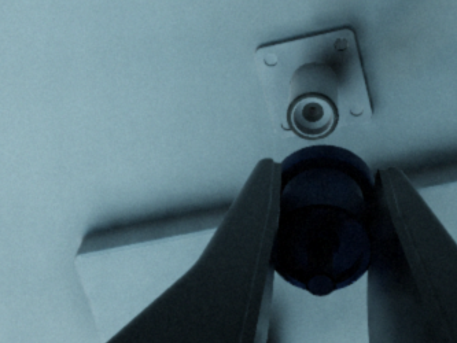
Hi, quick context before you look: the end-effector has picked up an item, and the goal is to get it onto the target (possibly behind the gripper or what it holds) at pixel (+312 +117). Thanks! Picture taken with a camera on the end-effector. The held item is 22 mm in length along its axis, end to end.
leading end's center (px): (322, 188)
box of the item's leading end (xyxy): [270, 142, 375, 231]
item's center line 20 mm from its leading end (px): (321, 274)
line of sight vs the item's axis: 32°
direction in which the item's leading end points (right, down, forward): [0.09, -0.49, 0.87]

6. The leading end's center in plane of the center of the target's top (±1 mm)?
no
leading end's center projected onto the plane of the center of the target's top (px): (324, 117)

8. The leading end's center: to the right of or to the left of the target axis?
right

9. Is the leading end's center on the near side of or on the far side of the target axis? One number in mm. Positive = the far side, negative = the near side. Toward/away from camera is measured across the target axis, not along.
-0.1

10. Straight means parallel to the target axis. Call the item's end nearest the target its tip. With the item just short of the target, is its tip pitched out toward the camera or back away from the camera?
Out toward the camera

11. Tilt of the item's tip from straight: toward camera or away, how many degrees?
Toward, 6°

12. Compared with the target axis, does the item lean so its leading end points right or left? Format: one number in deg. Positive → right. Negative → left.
0
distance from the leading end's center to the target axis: 1.9 mm
